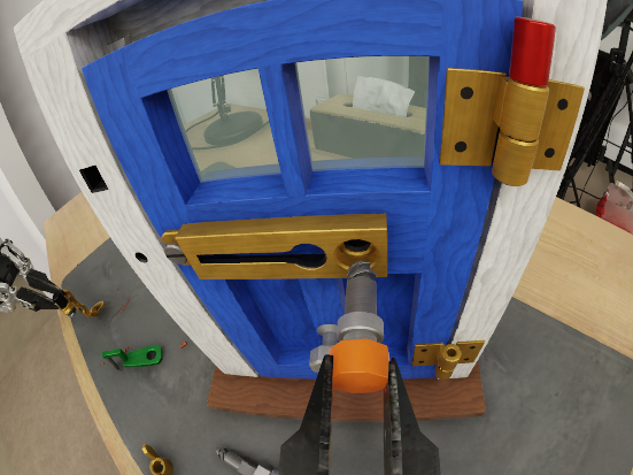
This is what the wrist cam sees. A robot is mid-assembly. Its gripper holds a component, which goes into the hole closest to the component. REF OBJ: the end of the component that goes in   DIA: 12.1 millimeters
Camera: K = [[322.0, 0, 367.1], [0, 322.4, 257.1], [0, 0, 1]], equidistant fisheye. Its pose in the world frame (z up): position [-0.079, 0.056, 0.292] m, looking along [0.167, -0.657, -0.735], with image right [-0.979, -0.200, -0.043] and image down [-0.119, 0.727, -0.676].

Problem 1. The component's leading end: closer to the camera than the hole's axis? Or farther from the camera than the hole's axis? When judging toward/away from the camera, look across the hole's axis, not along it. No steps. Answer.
farther

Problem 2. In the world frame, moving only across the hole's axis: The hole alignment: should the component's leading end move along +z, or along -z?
+z

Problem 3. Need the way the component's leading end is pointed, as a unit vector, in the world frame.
[0.19, -0.98, 0.00]

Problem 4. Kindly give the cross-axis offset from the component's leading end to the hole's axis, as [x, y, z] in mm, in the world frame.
[2.2, 0.4, 2.6]

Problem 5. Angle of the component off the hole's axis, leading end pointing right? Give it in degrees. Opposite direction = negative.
0

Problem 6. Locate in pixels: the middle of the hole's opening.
[356, 255]

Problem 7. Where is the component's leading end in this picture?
[362, 260]

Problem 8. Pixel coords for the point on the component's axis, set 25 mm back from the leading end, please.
[360, 308]

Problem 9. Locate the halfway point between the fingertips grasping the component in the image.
[359, 355]

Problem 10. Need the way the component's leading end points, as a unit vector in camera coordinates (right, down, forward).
[0.01, -0.74, 0.68]

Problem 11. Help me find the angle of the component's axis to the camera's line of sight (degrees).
48

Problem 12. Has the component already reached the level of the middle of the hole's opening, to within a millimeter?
yes

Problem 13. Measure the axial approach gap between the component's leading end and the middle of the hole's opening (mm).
0.4

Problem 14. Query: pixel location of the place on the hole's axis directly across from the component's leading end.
[356, 256]

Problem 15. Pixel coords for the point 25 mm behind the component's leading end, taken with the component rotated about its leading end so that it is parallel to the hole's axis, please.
[361, 308]

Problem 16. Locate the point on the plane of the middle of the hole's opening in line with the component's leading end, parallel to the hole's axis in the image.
[362, 259]

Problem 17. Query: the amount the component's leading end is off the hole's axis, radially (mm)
3.5
